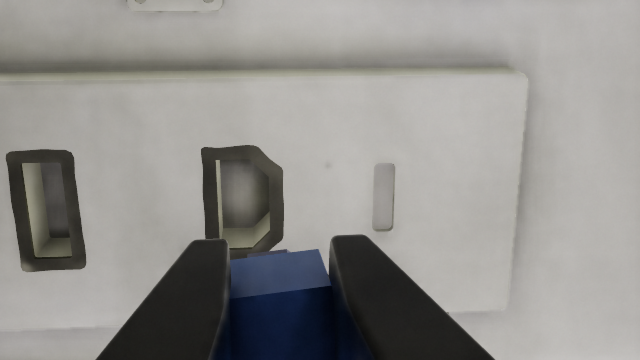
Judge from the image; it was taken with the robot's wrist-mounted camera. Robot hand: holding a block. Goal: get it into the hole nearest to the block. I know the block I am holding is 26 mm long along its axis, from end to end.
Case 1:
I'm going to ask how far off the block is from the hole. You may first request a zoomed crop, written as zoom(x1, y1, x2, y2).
zoom(70, 20, 410, 360)
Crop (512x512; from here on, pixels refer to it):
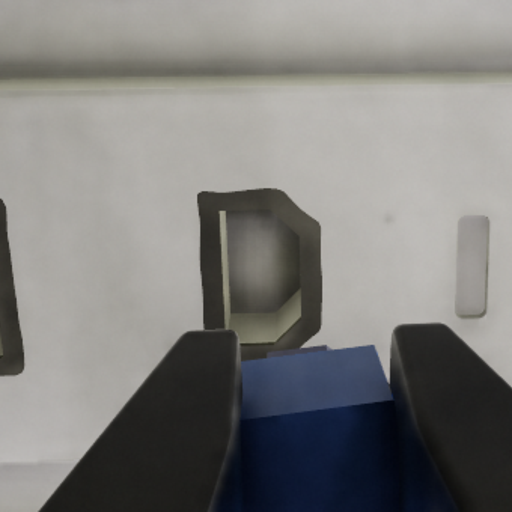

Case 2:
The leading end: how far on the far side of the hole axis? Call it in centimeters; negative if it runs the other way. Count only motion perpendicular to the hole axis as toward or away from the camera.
0.40

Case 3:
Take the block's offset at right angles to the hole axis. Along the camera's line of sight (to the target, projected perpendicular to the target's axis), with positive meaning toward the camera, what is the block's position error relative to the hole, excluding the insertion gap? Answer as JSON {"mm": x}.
{"mm": -4.0}

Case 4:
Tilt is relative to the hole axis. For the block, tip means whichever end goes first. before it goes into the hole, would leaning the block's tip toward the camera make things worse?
no

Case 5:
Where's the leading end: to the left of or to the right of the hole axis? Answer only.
Right

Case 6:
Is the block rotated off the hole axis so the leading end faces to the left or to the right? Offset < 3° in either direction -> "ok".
ok
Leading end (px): [316, 427]
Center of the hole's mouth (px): [261, 279]
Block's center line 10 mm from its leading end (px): [320, 464]
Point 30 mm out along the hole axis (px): [252, 381]
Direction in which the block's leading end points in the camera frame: [-0.09, -0.16, 0.98]
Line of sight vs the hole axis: 19.9°

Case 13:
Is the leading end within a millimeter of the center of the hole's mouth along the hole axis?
No
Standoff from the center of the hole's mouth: 3.21 cm
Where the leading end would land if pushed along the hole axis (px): [310, 308]
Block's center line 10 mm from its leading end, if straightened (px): [319, 480]
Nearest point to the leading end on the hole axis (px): [251, 390]
